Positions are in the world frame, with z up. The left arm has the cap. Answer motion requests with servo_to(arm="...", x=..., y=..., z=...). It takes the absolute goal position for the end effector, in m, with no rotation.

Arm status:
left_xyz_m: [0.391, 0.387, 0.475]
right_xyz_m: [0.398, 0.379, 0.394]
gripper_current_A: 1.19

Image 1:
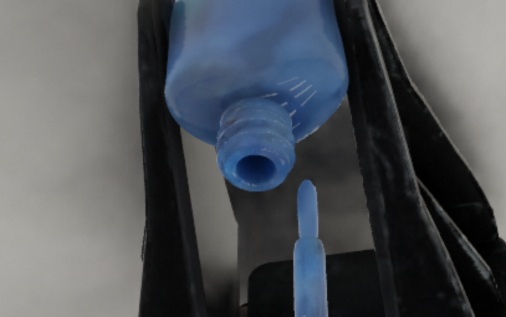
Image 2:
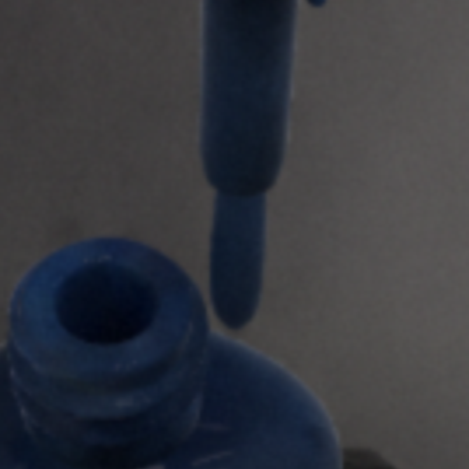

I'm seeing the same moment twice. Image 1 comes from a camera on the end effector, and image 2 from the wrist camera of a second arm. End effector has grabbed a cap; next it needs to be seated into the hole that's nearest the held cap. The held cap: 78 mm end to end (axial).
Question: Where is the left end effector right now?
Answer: [0.391, 0.387, 0.475]
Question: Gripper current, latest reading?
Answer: 1.19 A
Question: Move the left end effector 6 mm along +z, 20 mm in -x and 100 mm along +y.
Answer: servo_to(arm="left", x=0.371, y=0.487, z=0.481)
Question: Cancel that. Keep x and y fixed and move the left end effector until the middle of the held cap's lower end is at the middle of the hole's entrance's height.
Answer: servo_to(arm="left", x=0.391, y=0.387, z=0.473)
